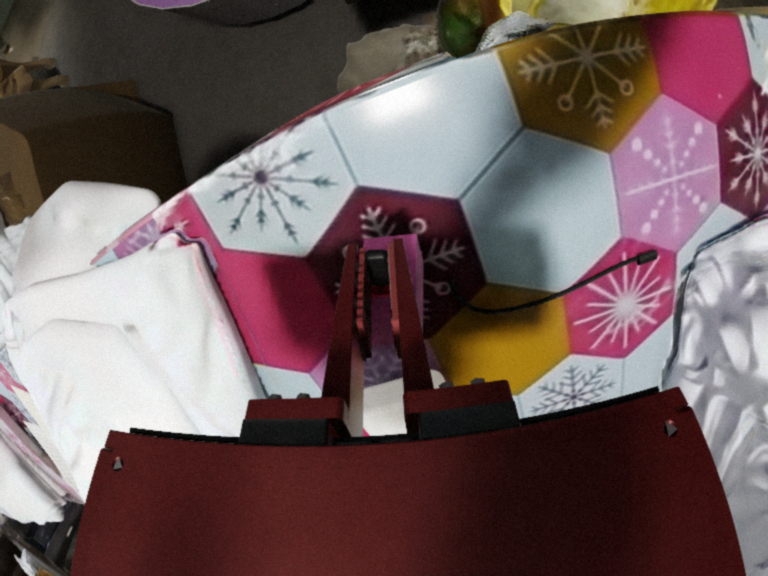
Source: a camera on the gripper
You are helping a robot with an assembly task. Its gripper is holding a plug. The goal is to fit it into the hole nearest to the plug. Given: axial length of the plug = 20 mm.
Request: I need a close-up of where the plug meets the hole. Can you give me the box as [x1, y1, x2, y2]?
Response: [320, 220, 420, 320]
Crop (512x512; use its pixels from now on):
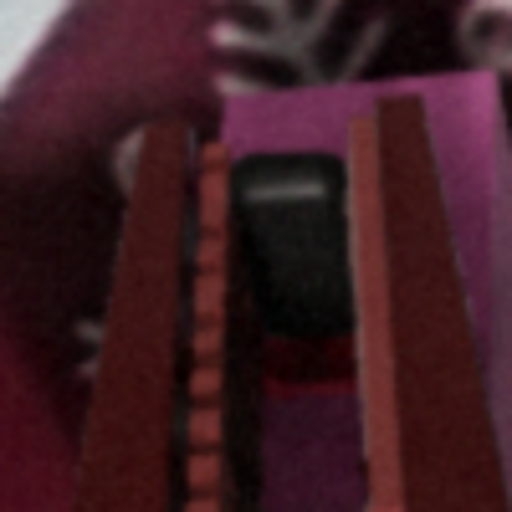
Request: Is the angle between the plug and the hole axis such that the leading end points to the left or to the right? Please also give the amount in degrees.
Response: 7° left
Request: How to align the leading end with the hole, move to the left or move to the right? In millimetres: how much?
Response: 1.9 mm right
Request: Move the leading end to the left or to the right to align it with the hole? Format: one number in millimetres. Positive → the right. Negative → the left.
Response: 1.9
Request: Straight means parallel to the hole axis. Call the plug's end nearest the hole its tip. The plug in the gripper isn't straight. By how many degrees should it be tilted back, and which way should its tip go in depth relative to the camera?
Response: 3°, tip away from the camera
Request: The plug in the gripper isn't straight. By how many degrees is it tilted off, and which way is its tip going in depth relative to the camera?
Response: 3°, tip toward the camera
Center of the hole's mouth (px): (342, 331)
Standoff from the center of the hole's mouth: 2.2 mm
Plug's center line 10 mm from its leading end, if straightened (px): (288, 253)
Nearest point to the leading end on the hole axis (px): (337, 317)
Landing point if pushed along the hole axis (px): (320, 337)
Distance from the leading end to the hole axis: 2.0 mm
